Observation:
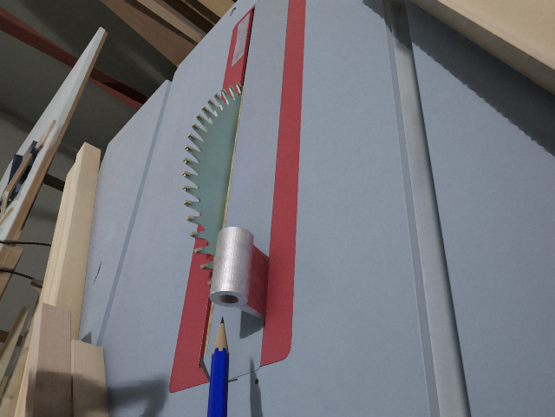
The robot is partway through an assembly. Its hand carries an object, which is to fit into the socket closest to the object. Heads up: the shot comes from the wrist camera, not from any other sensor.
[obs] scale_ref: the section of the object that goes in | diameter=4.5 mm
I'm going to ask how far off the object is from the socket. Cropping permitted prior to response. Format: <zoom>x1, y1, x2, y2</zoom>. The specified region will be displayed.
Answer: <zoom>190, 250, 310, 370</zoom>
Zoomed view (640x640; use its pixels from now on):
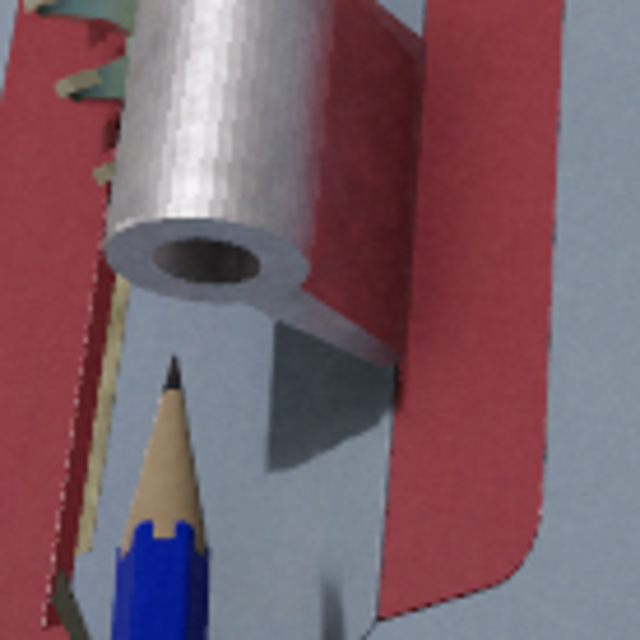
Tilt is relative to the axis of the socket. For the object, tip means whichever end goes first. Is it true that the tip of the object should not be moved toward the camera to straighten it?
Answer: No
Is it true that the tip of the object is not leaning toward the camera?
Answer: Yes
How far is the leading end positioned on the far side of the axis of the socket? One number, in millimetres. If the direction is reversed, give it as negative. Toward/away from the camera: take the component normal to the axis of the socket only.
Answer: -4.2
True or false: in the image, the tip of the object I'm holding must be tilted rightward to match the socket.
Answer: True
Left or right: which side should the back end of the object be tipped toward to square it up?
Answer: Left
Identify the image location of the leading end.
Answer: (174, 356)
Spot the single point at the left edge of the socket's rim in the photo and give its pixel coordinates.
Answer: (151, 256)
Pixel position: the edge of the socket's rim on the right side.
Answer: (261, 267)
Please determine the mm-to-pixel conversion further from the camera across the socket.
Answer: 5.1
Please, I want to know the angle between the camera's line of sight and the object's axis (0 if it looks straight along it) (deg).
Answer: 43°
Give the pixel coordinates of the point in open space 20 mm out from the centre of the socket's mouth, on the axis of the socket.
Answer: (178, 499)
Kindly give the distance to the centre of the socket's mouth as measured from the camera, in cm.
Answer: 21.8 cm
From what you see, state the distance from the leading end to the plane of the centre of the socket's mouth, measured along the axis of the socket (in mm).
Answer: 10.1 mm
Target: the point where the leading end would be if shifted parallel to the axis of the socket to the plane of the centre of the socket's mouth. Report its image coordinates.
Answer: (189, 238)
